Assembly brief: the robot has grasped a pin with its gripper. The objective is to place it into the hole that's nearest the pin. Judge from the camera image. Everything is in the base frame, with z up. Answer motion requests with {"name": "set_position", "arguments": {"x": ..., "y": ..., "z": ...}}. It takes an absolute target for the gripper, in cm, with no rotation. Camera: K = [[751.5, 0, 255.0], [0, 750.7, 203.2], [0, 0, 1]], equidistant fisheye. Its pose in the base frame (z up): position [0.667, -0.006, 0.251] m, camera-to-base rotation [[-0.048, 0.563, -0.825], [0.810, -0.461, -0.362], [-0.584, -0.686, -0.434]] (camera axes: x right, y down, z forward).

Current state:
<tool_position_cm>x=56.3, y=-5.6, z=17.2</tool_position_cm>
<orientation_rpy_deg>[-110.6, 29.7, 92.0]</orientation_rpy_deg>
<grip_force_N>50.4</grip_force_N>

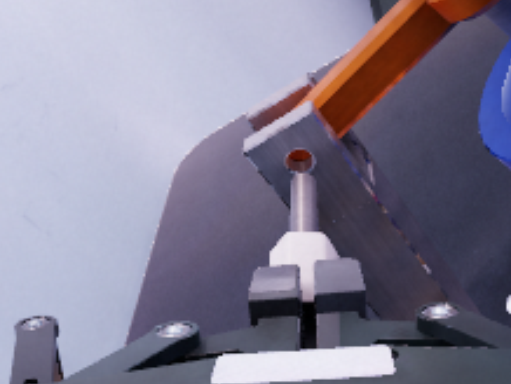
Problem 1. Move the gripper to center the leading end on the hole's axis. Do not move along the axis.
{"name": "set_position", "arguments": {"x": 56.3, "y": -5.5, "z": 17.5}}
